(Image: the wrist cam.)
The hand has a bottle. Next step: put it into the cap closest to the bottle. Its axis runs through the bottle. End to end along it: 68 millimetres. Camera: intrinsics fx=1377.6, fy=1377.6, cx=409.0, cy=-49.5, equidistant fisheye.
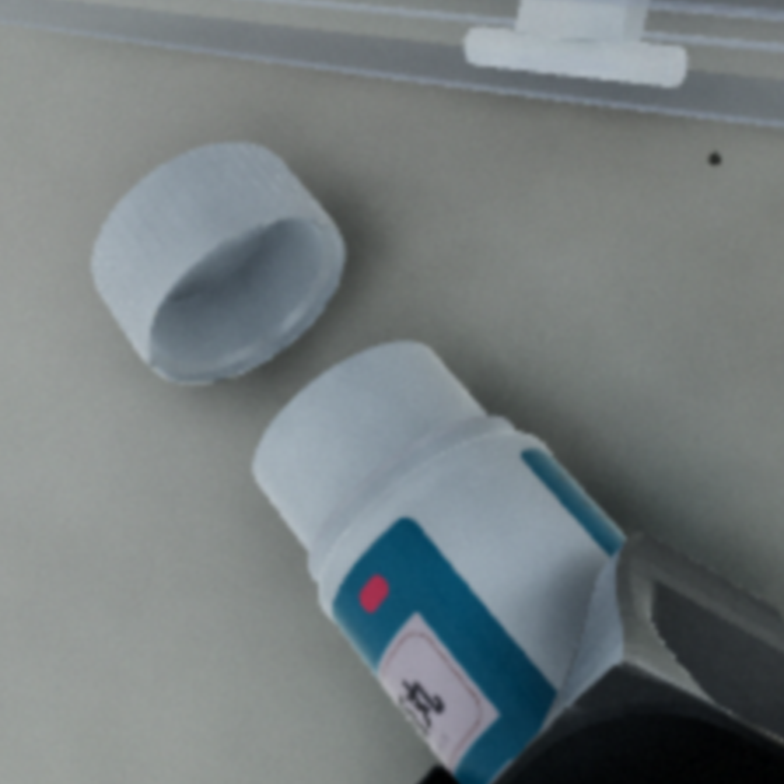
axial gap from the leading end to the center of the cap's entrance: 26.1 mm
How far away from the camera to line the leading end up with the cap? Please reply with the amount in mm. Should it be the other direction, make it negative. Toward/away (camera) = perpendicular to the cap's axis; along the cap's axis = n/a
1.4
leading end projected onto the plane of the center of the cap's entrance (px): (250, 295)
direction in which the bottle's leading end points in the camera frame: [-0.57, -0.52, 0.63]
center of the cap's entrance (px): (248, 304)
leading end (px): (347, 420)
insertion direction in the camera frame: [-0.58, -0.53, 0.62]
